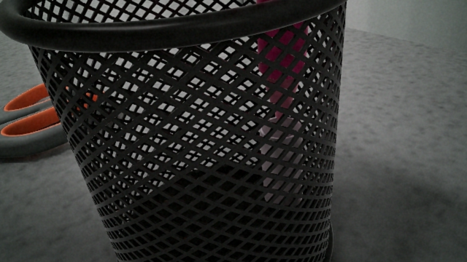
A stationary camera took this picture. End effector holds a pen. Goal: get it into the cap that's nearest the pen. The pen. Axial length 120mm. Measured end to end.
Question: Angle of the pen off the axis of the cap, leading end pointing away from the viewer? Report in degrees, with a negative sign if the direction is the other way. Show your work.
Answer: If it were straight, the pen would be seen about 59° from end-on
It's seen about 49° from end-on
Its top leans 59 - 49 = 10° toward the viewer, so its leading end points away from the viewer
=> 10
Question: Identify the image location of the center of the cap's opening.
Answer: (280, 127)
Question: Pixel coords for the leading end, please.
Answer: (280, 118)
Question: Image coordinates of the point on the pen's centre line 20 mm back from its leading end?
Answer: (281, 73)
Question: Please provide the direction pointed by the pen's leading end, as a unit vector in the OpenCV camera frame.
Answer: [0.07, 0.73, 0.68]
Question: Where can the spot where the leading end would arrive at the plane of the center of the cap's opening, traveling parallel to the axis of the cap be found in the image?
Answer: (281, 127)
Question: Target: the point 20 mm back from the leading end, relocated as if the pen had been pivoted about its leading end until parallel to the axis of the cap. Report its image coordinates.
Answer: (278, 68)
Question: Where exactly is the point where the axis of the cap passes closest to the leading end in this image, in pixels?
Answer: (280, 118)
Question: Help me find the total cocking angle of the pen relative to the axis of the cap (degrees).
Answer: 11°
